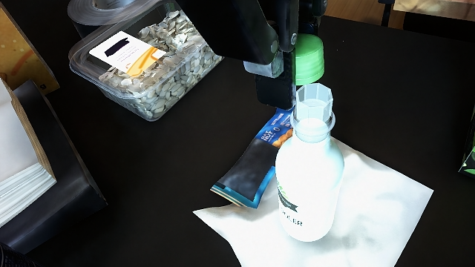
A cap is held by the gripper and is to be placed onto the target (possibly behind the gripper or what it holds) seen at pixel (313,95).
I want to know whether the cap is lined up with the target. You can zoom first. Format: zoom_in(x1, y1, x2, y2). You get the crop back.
zoom_in(240, 30, 340, 130)
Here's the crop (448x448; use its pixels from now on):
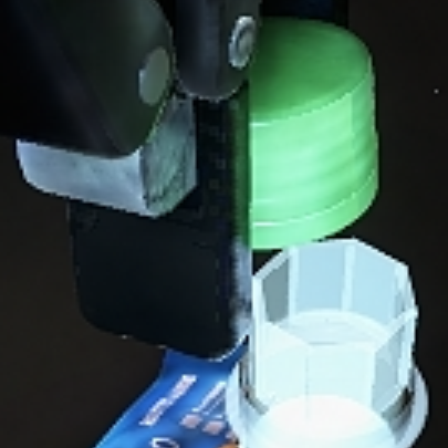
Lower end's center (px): [269, 190]
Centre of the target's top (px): [331, 295]
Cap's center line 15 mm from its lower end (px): [261, 81]
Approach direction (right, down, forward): [0.13, 0.62, 0.77]
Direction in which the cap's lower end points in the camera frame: [0.18, 0.74, 0.65]
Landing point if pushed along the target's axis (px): [268, 246]
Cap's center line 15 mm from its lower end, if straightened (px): [271, 92]

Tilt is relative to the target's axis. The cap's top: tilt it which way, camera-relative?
Toward the camera.

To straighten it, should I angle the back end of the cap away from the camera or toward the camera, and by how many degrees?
Toward the camera, 9 degrees

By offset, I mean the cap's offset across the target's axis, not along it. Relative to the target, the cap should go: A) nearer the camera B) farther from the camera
A

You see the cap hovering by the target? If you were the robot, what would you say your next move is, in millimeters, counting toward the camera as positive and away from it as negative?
+8.5 mm

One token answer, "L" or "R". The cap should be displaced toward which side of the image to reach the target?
R

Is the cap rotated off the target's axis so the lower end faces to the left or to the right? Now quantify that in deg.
Right, 5°

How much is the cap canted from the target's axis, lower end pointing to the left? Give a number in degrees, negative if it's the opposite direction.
-5
